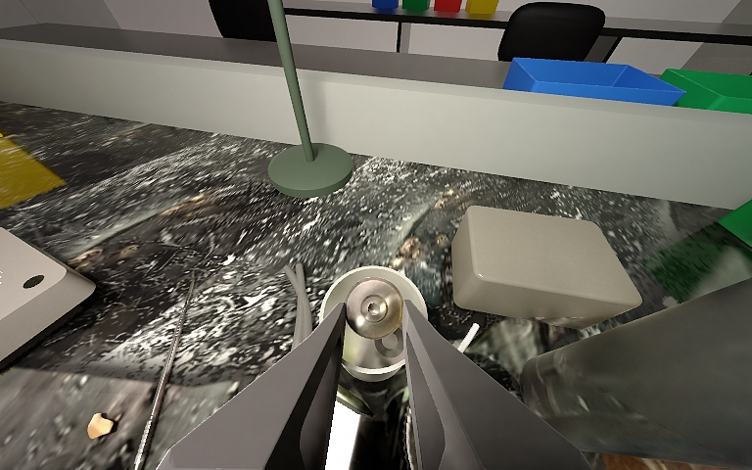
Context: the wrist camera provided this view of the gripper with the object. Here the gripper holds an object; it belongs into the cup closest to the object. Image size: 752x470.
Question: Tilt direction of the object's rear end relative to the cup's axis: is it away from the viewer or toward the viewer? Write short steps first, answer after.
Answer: Lower end at x=374, y=306
10 mm back along its center line: x=374, y=310
If it were straight, that would be at x=374, y=298
The difference has a component of 10.8 px toward the viewer
At about 1.97 px/mm, that's 10.8 / 1.97 = 5.5 mm
Its rear end leans asin(5.5 / 10) = 33° that way, so its lower end points away from the viewer
Answer: Toward
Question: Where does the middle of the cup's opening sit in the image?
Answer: x=373, y=311
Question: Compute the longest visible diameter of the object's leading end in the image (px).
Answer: 60 px
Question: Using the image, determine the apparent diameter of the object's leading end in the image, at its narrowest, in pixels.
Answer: 58 px
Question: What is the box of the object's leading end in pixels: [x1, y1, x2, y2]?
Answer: [345, 276, 403, 336]
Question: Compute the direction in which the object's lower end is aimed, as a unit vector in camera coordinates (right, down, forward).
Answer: [0.00, 0.12, 0.99]
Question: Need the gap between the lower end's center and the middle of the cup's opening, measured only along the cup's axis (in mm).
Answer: 8.8 mm
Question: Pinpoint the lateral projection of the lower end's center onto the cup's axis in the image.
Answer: x=374, y=305
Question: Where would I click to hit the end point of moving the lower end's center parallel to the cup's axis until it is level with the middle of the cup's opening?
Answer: x=373, y=312
